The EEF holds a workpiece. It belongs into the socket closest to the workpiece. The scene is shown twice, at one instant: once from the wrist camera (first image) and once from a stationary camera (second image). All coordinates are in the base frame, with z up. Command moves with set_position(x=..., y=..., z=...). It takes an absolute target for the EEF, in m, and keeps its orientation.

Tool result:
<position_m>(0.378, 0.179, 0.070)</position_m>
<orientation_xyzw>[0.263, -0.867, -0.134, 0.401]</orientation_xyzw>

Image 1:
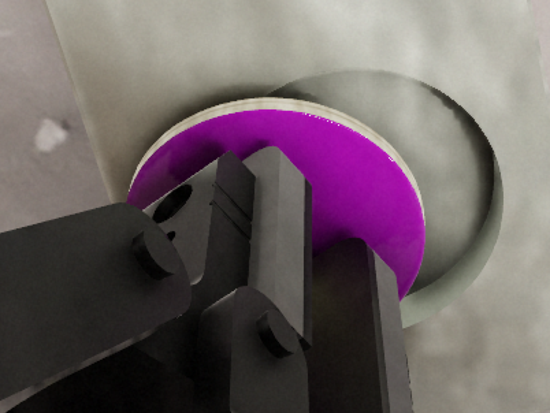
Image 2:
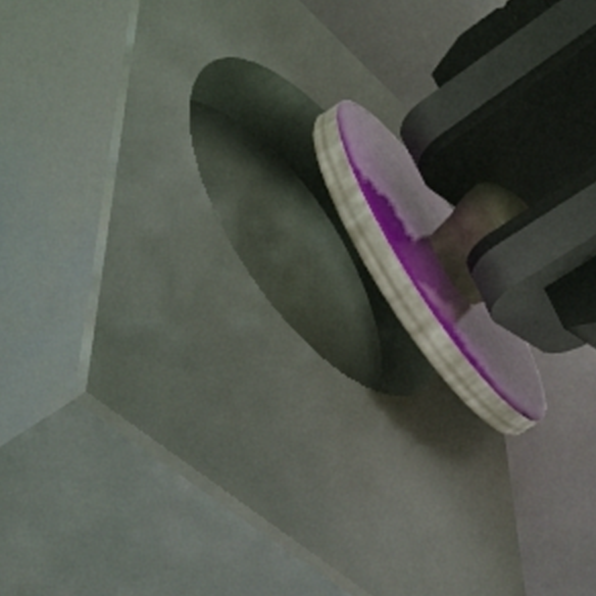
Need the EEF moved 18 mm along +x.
set_position(x=0.396, y=0.179, z=0.070)
